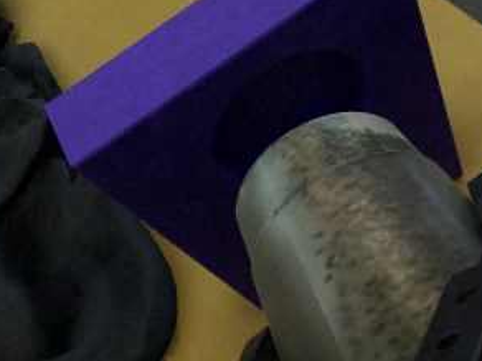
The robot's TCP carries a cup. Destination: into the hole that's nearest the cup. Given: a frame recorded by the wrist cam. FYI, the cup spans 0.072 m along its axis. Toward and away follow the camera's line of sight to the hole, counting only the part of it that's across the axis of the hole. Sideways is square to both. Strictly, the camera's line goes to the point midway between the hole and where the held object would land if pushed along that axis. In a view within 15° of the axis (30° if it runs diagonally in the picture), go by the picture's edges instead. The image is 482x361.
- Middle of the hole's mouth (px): (295, 124)
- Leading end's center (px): (320, 180)
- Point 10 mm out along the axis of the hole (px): (312, 147)
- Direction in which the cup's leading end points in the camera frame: [-0.43, -0.69, 0.58]
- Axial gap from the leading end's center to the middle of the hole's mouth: 23.8 mm
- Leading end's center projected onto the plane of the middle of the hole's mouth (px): (278, 121)
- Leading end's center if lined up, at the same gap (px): (337, 182)
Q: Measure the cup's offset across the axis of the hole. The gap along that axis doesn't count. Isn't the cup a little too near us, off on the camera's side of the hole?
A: Yes
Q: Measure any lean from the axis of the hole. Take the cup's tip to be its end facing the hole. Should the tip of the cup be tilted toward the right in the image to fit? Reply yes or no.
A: no
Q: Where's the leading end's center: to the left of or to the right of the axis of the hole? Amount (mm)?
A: 3.6 mm left
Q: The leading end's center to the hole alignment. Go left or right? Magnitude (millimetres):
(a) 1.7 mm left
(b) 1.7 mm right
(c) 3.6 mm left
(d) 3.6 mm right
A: d
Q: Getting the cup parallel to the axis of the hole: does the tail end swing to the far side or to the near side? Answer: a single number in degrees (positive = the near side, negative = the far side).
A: -3.8
